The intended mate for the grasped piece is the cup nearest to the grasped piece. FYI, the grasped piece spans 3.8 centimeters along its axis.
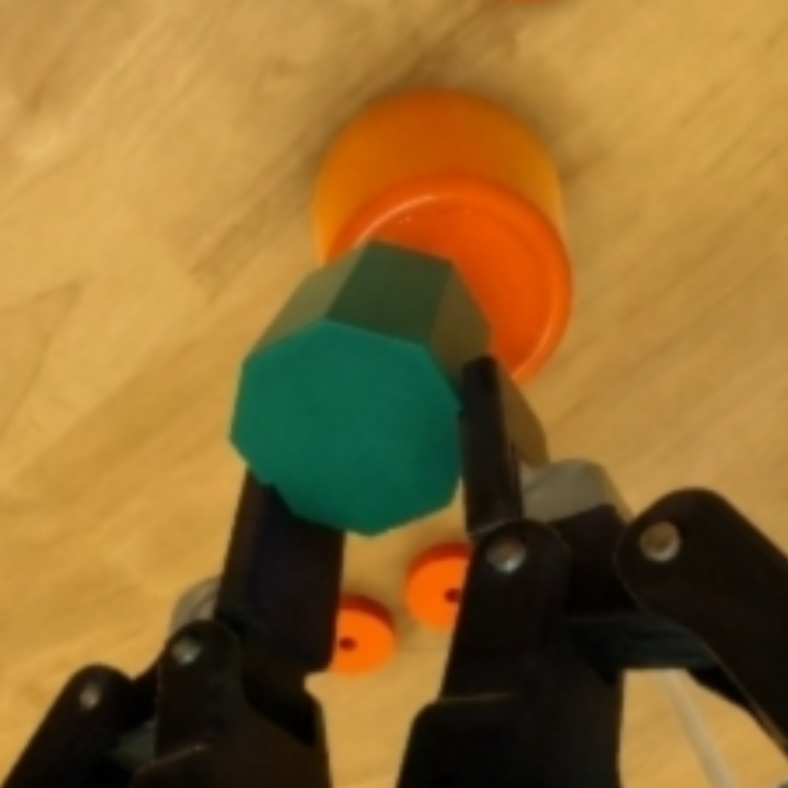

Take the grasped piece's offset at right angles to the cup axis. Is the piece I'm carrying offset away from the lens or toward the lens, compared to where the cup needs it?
It's offset toward the lens.
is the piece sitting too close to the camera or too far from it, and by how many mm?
too close to the camera, 2.4 mm
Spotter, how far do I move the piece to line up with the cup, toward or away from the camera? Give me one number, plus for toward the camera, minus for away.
-2.4 mm
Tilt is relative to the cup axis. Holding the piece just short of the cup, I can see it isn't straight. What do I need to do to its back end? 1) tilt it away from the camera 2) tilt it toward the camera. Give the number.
2
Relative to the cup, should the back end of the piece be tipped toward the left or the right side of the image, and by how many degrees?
Toward the right side, 8.1 degrees
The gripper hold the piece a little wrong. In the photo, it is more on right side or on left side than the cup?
Left side
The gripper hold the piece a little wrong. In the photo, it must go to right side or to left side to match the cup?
Right side
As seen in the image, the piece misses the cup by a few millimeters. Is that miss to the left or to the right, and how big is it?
To the left, 12.2 mm
